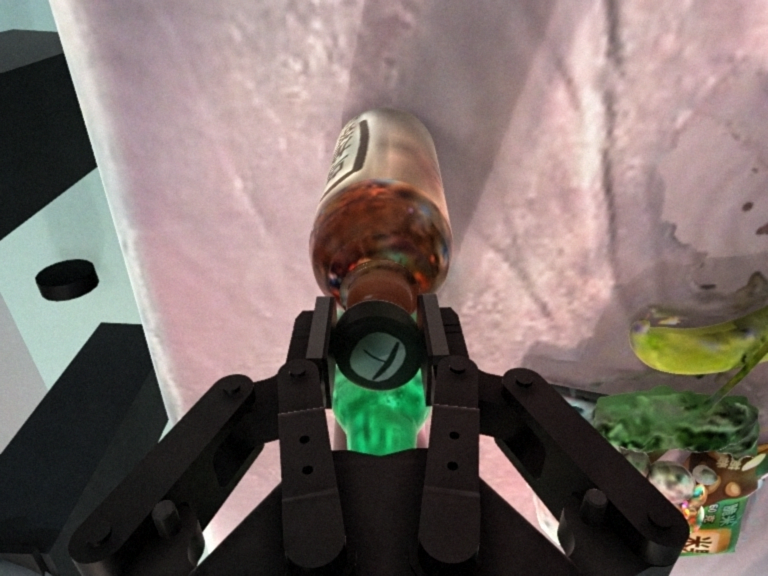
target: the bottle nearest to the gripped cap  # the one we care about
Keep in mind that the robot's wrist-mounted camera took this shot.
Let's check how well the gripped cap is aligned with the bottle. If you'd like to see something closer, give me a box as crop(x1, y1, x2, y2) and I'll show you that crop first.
crop(320, 270, 440, 390)
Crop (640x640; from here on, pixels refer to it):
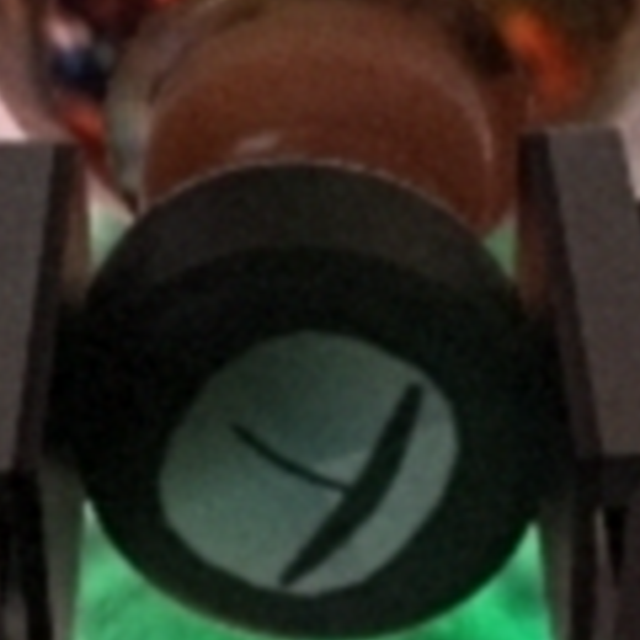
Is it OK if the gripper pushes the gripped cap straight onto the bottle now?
Not yet. Tilt the gripped cap's back end 8 deg further from the camera, pivoting on its leading end. Then slide it straight on.
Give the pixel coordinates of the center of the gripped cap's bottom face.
(304, 342)
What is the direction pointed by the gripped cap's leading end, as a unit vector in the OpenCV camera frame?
[-0.01, -0.42, 0.91]
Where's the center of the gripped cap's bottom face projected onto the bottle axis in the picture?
(312, 343)
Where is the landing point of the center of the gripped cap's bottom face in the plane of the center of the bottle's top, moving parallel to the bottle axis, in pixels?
(307, 244)
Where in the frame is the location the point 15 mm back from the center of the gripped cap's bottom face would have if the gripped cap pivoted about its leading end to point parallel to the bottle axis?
(301, 486)
